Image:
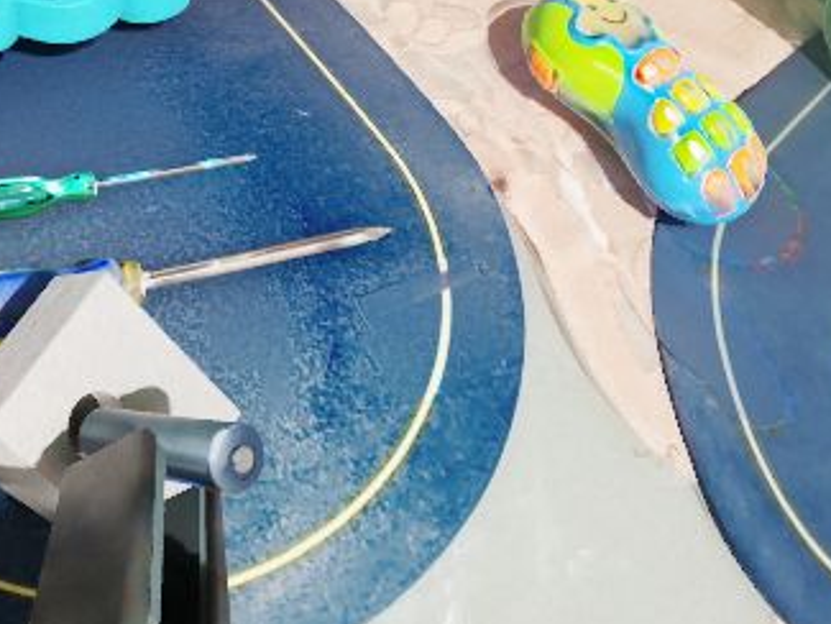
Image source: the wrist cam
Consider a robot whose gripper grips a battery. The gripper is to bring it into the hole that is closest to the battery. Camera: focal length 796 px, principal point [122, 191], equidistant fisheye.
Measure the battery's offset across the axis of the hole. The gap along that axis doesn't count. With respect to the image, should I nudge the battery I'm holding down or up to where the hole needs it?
up
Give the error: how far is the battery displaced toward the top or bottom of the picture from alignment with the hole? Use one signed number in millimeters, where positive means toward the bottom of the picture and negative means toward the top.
+2.2 mm
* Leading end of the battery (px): [102, 435]
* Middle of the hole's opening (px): [98, 426]
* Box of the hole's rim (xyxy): [67, 391, 127, 460]
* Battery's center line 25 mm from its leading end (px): [164, 446]
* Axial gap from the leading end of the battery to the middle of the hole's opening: 2.8 mm
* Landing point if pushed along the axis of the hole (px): [96, 434]
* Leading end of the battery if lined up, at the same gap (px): [104, 427]
